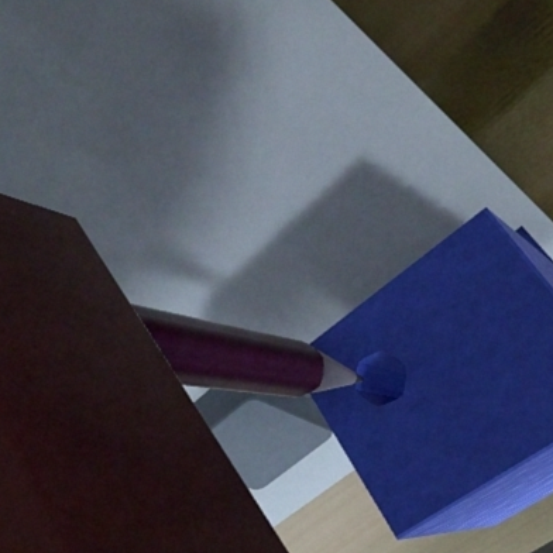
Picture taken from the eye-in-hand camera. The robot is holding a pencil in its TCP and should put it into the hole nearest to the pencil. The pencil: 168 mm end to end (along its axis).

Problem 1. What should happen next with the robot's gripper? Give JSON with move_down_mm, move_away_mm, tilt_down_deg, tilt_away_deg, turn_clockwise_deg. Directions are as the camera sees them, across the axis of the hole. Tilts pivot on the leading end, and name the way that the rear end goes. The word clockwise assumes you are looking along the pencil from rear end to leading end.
{"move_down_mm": -0.9, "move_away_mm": -2.1, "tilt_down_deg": -1, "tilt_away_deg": 0, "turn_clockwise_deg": 0}
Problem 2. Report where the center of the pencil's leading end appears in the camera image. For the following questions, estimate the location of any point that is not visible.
(361, 379)
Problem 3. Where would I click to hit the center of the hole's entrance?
(380, 378)
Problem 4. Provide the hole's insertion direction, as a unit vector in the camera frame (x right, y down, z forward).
[0.63, 0.13, 0.77]
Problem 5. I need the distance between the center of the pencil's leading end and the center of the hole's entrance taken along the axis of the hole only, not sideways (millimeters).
2.6
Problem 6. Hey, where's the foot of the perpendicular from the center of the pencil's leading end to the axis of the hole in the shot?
(374, 376)
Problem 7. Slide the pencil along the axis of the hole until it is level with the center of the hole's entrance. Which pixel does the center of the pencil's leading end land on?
(367, 380)
